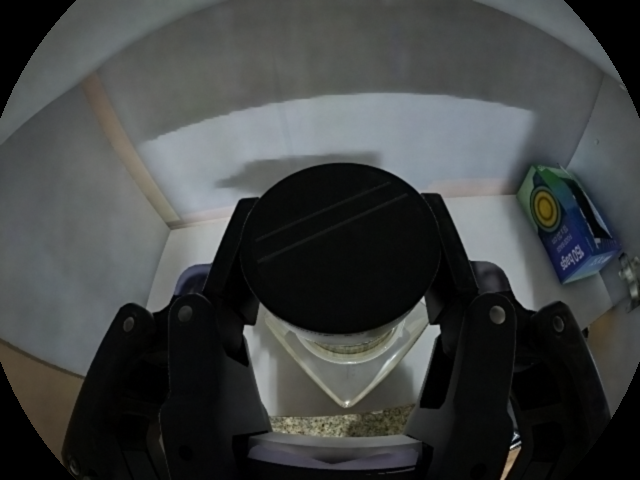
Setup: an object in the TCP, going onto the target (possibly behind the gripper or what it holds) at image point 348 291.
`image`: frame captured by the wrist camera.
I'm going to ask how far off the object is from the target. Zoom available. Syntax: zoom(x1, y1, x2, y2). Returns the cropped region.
zoom(180, 180, 430, 430)
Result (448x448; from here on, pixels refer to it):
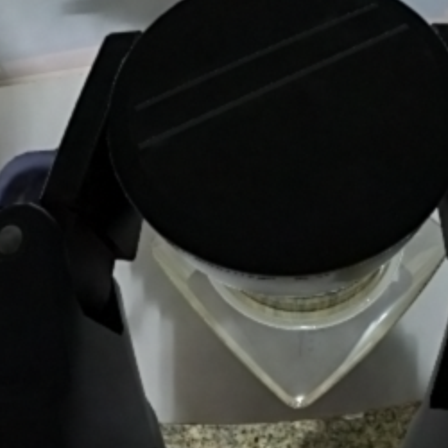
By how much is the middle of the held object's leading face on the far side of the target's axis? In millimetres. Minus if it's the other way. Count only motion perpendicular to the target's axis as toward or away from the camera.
0.1
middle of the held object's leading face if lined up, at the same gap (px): (301, 145)
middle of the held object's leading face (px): (288, 146)
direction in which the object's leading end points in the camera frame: [0.10, 0.55, 0.83]
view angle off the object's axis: 28.6 degrees
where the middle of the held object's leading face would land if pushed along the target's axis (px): (291, 199)
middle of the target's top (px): (301, 199)
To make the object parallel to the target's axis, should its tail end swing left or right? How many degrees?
0.0 degrees
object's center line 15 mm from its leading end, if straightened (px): (285, 94)
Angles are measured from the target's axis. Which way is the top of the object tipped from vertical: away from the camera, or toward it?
toward
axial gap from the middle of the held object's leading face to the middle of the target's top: 23.6 mm
